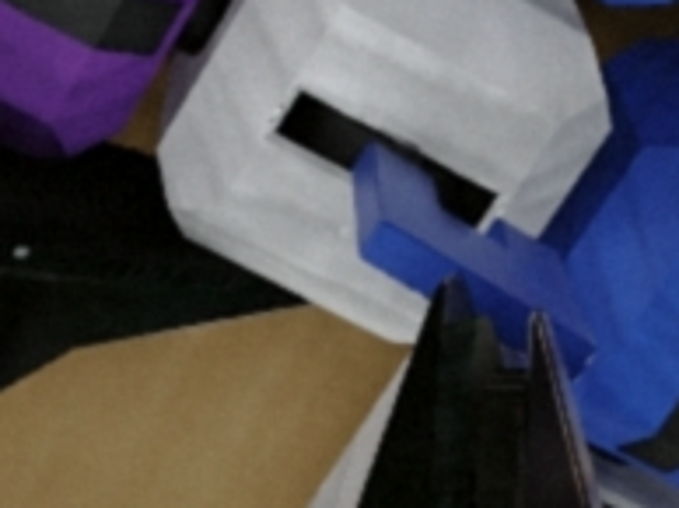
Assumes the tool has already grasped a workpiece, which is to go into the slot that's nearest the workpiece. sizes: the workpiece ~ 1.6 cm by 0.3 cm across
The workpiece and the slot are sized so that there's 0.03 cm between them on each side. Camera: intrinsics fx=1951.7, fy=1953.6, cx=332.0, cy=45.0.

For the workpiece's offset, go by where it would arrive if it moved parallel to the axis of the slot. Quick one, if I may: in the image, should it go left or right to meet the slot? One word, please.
left
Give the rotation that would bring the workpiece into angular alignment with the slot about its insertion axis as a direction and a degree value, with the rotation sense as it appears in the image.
anticlockwise 2.0 deg
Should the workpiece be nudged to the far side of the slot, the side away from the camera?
No
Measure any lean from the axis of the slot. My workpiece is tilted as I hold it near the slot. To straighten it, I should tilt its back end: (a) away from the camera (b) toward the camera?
a
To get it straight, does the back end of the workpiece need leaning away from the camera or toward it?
Away from the camera
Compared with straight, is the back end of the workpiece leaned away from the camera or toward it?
Toward the camera
